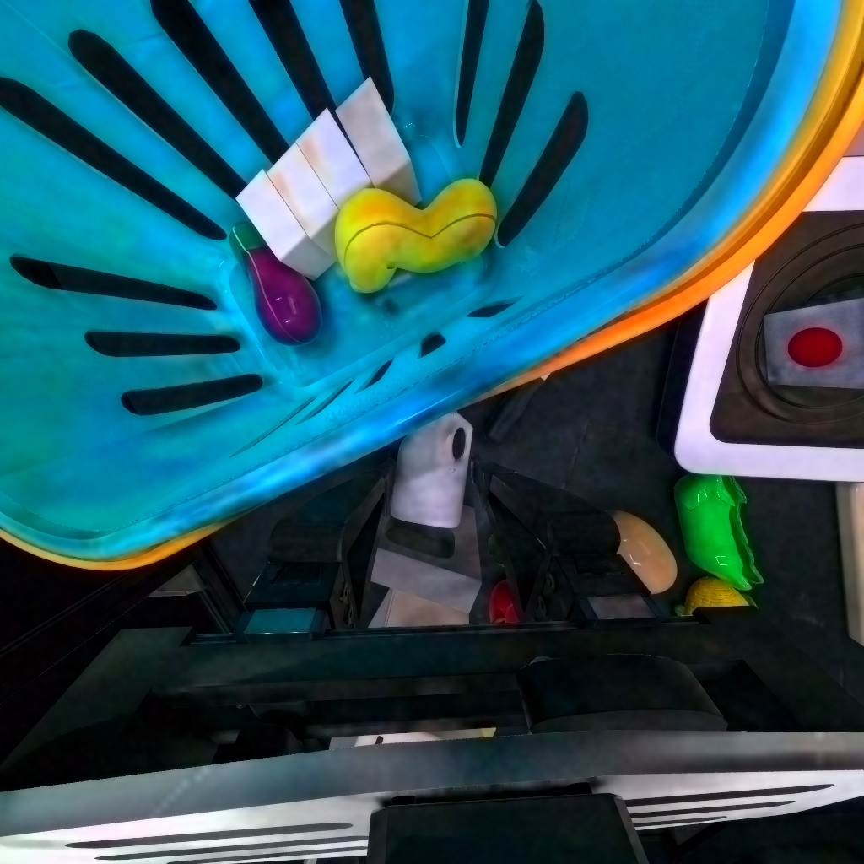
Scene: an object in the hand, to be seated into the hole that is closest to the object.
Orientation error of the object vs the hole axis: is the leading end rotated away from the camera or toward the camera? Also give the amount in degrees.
12° toward
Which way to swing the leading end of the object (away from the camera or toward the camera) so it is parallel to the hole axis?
Away
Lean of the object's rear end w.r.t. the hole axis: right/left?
Left
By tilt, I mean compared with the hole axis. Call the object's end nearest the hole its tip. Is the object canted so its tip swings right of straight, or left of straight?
Right
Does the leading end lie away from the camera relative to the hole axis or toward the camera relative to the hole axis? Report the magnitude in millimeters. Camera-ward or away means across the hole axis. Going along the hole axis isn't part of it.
0 mm
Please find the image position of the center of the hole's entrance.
[420, 533]
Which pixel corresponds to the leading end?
[425, 516]
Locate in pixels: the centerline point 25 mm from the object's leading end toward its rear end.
[431, 475]
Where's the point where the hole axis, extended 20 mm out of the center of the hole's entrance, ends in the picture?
[429, 506]
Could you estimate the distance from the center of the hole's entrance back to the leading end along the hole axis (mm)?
13
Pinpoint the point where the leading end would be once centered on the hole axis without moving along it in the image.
[426, 516]
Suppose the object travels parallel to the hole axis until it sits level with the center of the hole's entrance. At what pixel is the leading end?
[420, 533]
